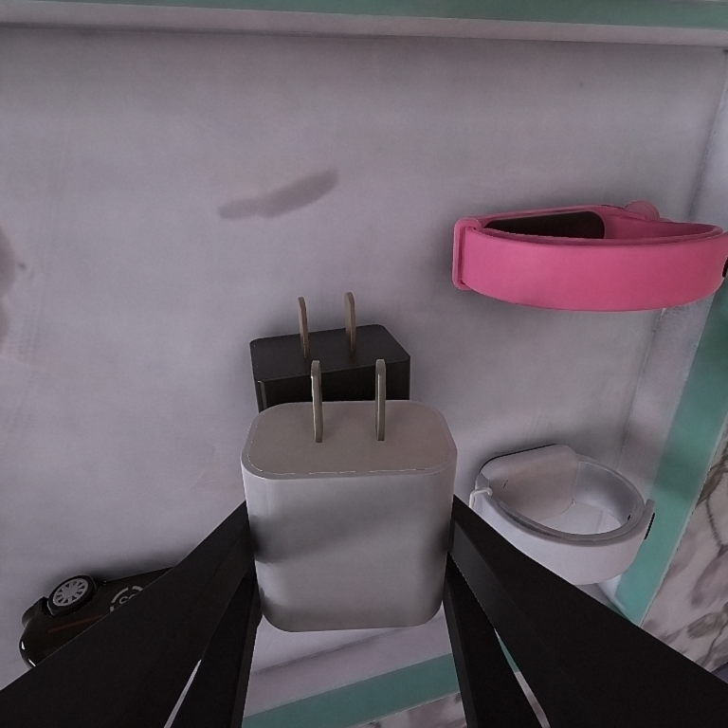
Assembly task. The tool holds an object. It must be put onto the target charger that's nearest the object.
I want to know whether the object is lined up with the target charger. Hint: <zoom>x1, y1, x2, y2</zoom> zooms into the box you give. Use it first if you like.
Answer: <zoom>120, 220, 470, 570</zoom>
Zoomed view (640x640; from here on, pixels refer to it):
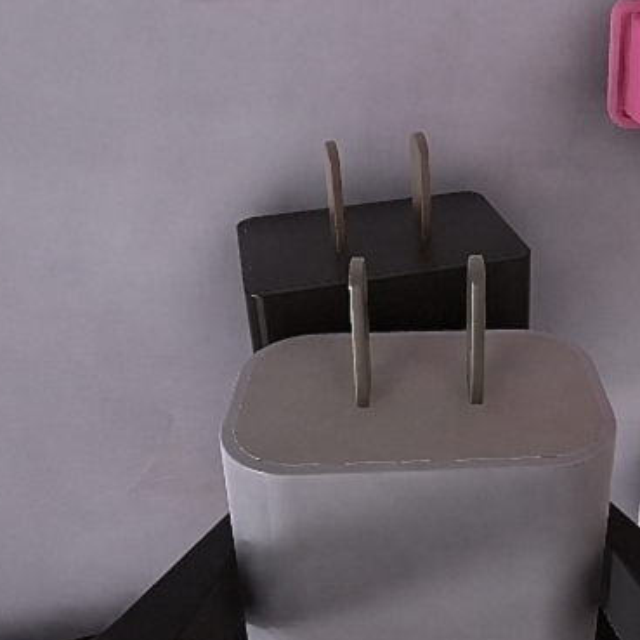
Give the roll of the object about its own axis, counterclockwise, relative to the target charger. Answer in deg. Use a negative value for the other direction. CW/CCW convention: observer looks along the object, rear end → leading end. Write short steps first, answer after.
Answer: Across its leading end, its midline runs from (294, 464) to (542, 456)
Matched to the target charger, that would run from (294, 466) to (542, 455)
So it's rolled about 1° clockwise
Answer: -1
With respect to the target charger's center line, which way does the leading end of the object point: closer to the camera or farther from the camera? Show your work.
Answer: If it were straight, the object would be seen about 41° from end-on
It's seen about 38° from end-on
Its rear end leans 41 - 38 = 3° closer to the camera, so its leading end points farther from the camera
Answer: Farther
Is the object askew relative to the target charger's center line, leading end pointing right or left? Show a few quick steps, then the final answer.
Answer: Leading end at (419, 460)
20 mm back along its center line: (422, 567)
If it were straight, that would be at (458, 565)
The difference has a component of 34.1 px left
At about 8.44 px/mm, that's 34.1 / 8.44 = 4.0 mm
Its rear end leans asin(4.0 / 20) = 12° that way, so its leading end points right
Answer: Right
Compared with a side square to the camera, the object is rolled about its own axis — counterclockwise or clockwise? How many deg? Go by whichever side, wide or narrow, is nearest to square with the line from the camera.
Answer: 1 degree clockwise
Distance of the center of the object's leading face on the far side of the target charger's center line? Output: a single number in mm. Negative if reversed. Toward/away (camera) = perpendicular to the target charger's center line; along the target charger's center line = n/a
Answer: -0.1
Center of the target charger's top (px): (405, 430)
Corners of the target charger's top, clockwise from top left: (251, 295), (534, 257), (524, 534), (289, 584)
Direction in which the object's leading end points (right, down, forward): [-0.05, -0.42, 0.91]
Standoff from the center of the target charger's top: 7.6 mm
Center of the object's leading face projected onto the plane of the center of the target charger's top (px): (407, 428)
